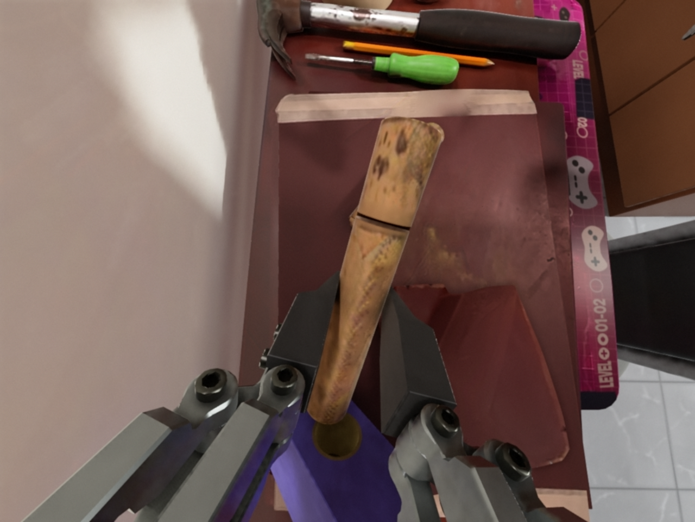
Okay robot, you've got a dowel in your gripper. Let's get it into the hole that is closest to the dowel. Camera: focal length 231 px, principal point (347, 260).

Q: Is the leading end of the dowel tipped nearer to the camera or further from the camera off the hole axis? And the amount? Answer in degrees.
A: further, 1 degree

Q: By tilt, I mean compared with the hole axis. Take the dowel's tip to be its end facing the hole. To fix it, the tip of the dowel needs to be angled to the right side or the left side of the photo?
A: It needs to be angled to the right side.

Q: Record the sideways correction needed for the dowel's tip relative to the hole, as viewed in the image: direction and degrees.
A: Right, 8°
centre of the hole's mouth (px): (337, 432)
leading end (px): (326, 404)
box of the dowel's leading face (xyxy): [305, 386, 346, 425]
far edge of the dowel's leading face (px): (329, 387)
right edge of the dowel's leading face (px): (346, 409)
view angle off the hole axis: 37 degrees
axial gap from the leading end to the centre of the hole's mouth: 18 mm
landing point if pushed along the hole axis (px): (323, 428)
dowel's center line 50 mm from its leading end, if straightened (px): (335, 325)
